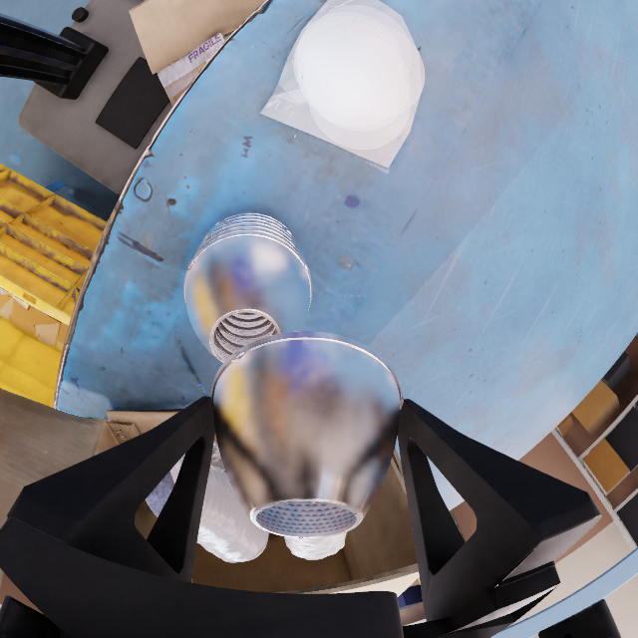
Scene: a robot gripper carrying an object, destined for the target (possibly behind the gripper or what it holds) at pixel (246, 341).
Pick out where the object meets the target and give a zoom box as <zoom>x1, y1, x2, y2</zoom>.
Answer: <zoom>180, 240, 510, 570</zoom>
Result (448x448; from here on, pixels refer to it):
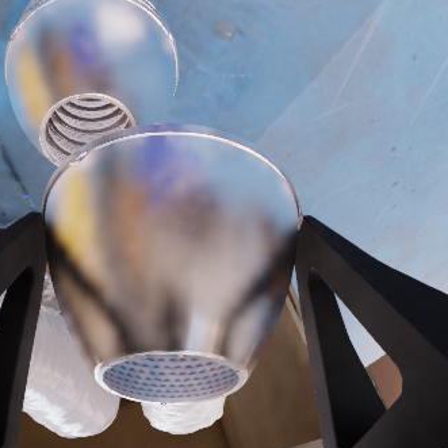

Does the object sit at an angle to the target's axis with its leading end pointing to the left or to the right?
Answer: right

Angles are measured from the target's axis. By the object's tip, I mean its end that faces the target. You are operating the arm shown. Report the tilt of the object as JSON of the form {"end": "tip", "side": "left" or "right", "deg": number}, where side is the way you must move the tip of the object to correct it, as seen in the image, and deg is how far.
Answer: {"end": "tip", "side": "left", "deg": 9}

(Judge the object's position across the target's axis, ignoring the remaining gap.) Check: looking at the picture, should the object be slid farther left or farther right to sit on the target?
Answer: Farther left

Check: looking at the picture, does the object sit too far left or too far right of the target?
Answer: Too far right

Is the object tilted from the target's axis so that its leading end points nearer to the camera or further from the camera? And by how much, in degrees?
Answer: nearer, 1°

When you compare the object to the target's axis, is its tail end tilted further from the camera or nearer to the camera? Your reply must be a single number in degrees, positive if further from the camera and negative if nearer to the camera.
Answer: 1

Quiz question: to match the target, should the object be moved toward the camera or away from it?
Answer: Toward it

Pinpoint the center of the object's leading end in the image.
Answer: [171, 229]

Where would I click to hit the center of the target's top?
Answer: [89, 137]

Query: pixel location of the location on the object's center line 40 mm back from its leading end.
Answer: [170, 363]

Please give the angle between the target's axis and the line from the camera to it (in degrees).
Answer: 35°

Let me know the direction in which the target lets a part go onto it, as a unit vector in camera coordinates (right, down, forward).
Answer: [-0.18, -0.51, 0.84]

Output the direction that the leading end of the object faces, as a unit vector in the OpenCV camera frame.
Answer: [-0.02, -0.54, 0.84]

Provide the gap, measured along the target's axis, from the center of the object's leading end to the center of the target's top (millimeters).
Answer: 32 mm

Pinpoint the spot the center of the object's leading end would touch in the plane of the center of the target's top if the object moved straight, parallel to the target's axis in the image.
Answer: [157, 159]

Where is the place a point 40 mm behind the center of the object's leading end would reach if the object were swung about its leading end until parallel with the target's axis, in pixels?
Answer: [199, 359]
